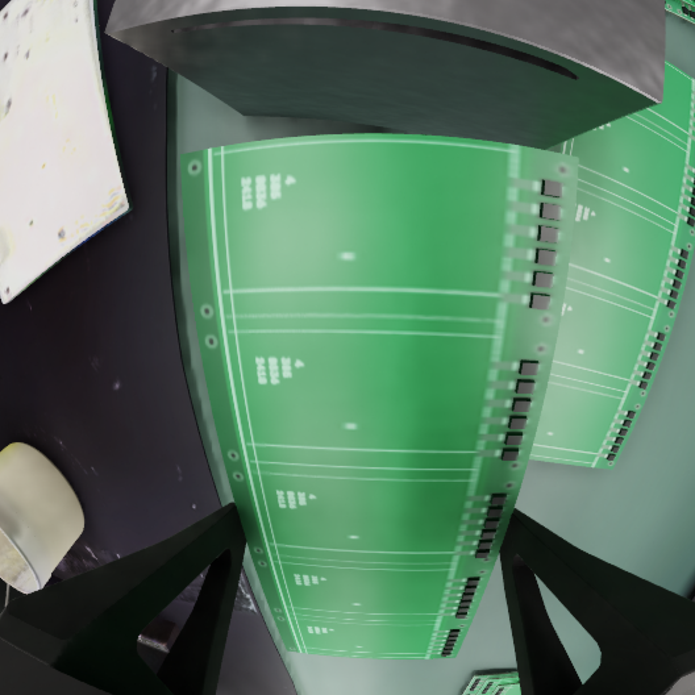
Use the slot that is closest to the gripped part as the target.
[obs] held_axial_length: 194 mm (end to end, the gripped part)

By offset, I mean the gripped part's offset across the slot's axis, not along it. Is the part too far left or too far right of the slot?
right
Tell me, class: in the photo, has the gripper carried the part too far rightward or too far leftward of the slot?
It has carried it too far rightward.
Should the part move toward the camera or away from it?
toward
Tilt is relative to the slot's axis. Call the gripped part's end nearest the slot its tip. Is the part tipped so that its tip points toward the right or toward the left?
Its tip points toward the left.
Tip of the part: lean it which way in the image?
Right
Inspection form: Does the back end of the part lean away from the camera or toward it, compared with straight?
The back end leans 3° away from the camera.
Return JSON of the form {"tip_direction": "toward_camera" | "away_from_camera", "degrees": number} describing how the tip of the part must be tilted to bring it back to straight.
{"tip_direction": "away_from_camera", "degrees": 3}
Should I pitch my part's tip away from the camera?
Yes.
